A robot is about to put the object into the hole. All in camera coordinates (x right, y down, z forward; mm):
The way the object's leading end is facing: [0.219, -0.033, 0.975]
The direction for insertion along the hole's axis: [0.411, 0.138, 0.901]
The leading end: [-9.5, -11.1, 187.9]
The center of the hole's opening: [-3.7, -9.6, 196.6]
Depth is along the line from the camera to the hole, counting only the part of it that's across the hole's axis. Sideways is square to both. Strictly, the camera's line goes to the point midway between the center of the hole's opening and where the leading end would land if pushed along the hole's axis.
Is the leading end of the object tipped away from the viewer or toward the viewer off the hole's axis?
Away

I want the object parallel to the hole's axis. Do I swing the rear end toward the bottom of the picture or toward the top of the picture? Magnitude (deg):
Up, 5°

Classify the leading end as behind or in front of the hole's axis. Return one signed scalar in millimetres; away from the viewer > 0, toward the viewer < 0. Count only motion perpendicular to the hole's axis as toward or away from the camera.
2
